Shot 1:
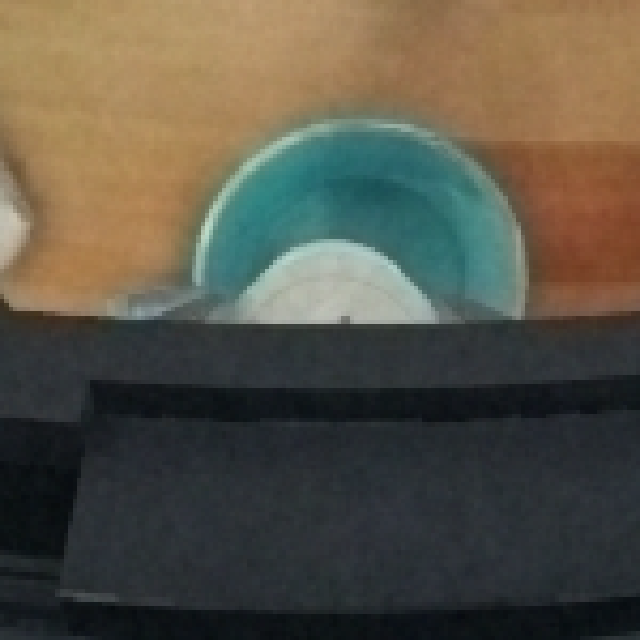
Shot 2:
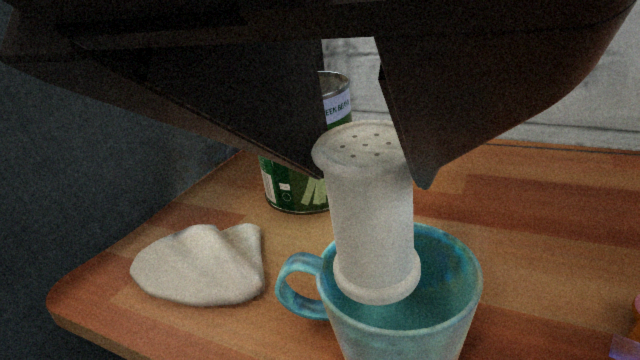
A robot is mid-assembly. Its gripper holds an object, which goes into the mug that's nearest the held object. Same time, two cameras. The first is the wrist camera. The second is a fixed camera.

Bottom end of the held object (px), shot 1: [332, 322]
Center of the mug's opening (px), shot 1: [360, 277]
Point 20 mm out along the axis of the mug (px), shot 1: [362, 275]
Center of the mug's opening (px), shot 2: [395, 266]
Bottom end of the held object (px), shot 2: [376, 271]
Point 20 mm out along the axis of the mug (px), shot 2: [394, 221]
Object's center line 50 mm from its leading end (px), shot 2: [365, 145]
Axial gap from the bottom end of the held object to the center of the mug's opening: 4 mm
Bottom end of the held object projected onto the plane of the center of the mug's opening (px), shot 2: [377, 279]
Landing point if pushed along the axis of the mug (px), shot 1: [332, 321]

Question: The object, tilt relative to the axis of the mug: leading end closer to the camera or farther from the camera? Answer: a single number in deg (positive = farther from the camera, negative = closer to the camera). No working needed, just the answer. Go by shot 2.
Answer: 5

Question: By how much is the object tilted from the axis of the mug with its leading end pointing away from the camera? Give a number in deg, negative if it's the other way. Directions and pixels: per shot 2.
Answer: 5

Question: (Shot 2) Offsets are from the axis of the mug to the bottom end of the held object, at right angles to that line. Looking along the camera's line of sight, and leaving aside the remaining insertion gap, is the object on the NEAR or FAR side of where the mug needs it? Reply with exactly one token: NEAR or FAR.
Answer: NEAR

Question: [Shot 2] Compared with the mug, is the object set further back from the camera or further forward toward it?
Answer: Further forward

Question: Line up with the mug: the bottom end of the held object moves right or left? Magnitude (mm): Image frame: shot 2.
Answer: Right, 7 mm

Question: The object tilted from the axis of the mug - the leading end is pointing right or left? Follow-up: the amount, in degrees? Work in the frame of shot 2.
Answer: Right, 1°

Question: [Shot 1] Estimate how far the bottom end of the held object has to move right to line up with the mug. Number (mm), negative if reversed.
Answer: 5

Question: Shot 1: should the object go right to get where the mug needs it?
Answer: yes
